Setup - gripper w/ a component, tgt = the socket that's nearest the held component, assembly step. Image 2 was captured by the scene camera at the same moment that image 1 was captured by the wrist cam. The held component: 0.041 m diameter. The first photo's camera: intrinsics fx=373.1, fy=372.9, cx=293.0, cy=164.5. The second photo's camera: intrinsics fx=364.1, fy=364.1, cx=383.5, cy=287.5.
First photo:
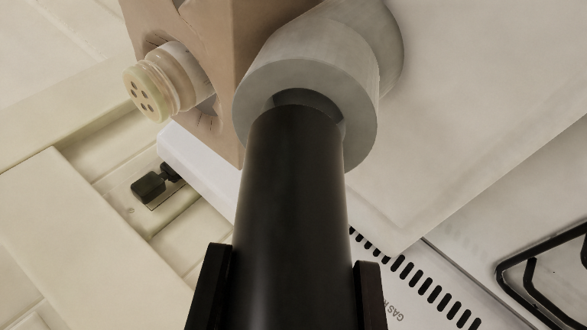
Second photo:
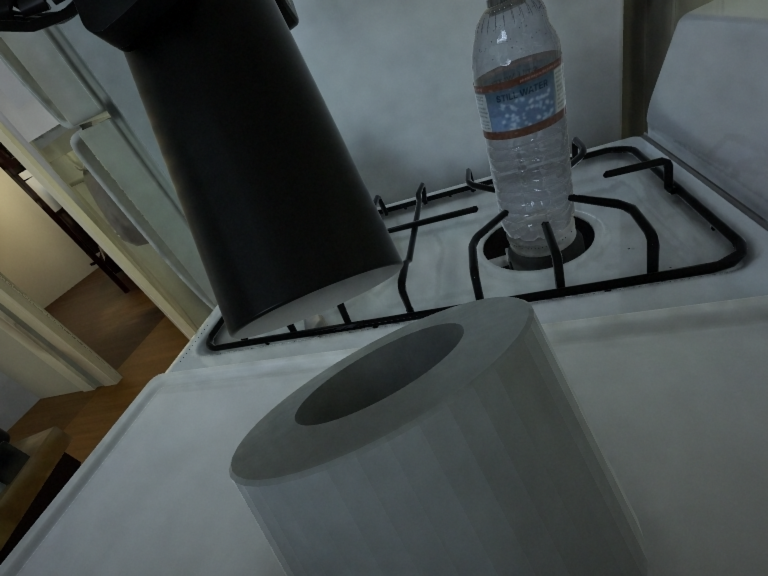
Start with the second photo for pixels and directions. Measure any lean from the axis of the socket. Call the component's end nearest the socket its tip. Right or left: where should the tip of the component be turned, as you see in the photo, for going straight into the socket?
right

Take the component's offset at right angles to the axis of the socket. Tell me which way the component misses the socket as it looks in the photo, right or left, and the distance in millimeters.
Left, 4.5 millimeters

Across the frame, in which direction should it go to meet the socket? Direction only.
right

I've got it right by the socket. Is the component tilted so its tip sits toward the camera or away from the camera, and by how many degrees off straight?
Tip toward the camera, 8°

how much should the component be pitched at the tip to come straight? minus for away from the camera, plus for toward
-8°

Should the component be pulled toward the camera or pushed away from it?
pulled
